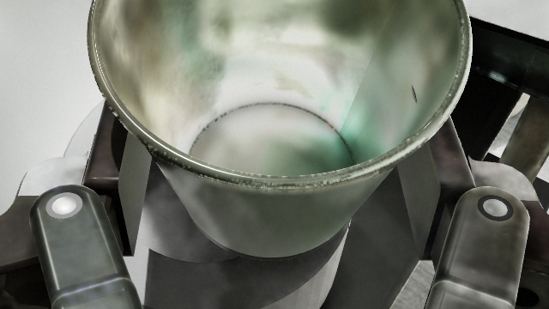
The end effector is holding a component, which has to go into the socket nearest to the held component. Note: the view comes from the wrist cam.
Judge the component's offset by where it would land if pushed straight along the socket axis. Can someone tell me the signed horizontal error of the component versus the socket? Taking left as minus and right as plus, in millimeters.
+17 mm

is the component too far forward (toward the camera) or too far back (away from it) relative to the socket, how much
too far forward, 7 mm

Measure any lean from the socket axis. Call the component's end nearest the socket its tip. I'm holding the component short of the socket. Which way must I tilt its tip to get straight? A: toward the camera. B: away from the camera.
A
